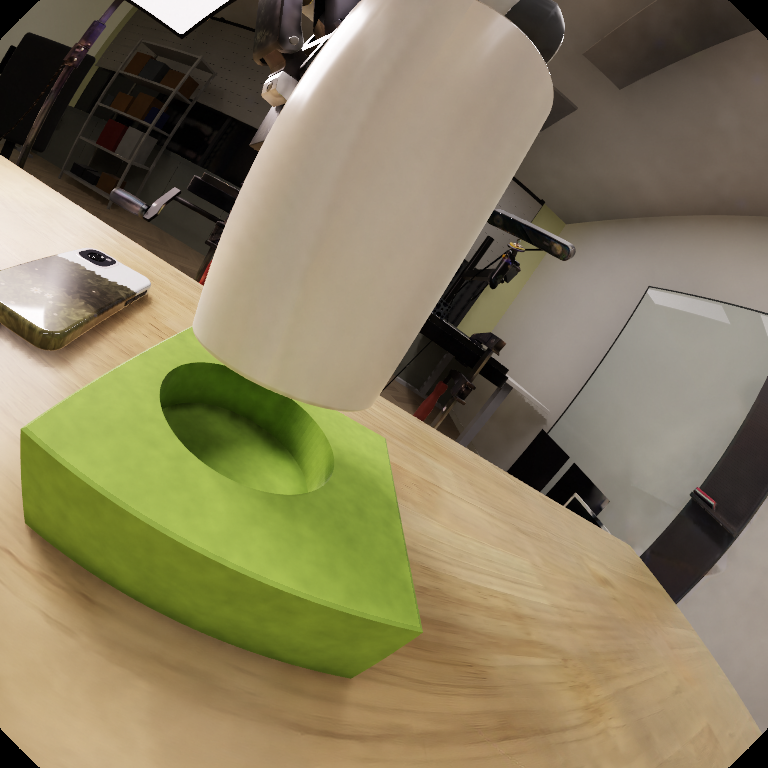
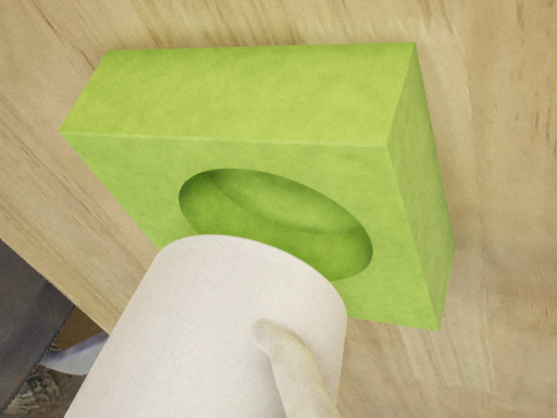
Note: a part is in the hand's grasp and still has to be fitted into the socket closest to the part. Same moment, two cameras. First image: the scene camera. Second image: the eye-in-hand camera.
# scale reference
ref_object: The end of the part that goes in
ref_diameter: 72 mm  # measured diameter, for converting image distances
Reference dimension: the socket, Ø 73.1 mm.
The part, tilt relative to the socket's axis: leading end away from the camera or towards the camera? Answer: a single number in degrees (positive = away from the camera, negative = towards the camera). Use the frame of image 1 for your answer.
-5
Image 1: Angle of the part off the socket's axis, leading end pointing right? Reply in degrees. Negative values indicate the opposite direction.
7
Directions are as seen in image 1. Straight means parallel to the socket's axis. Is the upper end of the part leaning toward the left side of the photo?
Yes
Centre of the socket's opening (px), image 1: (251, 419)
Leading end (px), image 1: (284, 361)
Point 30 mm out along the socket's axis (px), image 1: (289, 353)
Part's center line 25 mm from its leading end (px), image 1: (314, 295)
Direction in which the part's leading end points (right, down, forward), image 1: [-0.46, 0.87, 0.19]
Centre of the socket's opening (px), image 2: (273, 230)
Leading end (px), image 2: (249, 295)
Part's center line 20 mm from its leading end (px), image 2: (231, 346)
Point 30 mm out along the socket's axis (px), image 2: (246, 304)
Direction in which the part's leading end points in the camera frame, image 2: [0.26, -0.75, 0.61]
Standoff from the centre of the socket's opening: 0.0267 m
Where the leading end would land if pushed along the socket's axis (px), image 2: (272, 230)
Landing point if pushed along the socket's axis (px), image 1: (251, 419)
